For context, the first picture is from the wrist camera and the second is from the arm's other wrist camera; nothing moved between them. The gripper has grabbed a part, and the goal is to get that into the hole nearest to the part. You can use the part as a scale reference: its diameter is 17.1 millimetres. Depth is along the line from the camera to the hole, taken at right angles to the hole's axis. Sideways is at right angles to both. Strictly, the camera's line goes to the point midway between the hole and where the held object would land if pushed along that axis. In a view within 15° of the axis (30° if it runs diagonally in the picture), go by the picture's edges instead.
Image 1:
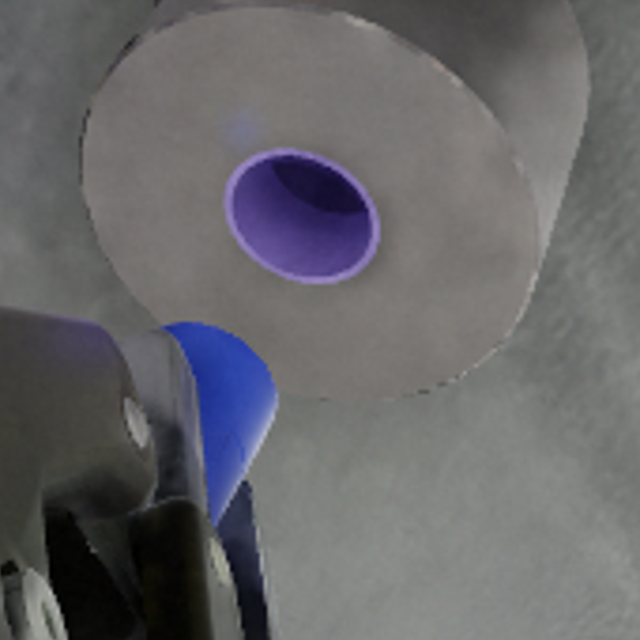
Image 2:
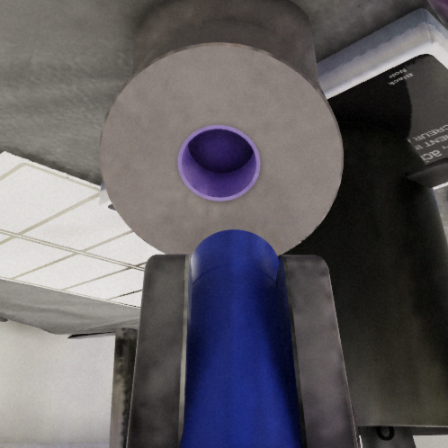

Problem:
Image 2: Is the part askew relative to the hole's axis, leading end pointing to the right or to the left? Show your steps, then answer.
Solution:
Leading end at [234, 267]
30 mm back along its center line: [236, 398]
If it were straight, that would be at [230, 398]
The difference has a component of 6.4 px to the right
At about 7.32 px/mm, that's 6.4 / 7.32 = 0.9 mm
Its tail end leans asin(0.9 / 30) = 2° that way, so its leading end points to the left
Answer: Left
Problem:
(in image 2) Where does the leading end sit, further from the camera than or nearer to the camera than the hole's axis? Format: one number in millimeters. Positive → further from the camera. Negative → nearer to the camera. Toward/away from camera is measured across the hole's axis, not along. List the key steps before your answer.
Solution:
Image 2: leading end at [234, 267], hole at [218, 163]
Image 1: leading end at [206, 382], hole at [301, 217]
Let g be the gap along the axis, d the offset away from image 2's camera, and s the offset to the right in image 2
s ≈ 5.1 mm
In image 2 it looks 19.3 mm out along the axis: 0.41 g + 0.91 d - 0.04 s = 19.3
In image 1 it looks 21.3 mm out along the axis: 0.64 g - 0.49 d - 0.59 s = 21.3
Solving: g = 40.4 mm, d = 3.2 mm
Answer: 3.2
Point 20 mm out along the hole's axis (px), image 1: [253, 309]
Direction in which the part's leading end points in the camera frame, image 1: [0.29, -0.51, 0.81]
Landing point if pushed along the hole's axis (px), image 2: [237, 176]
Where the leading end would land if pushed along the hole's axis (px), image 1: [310, 183]
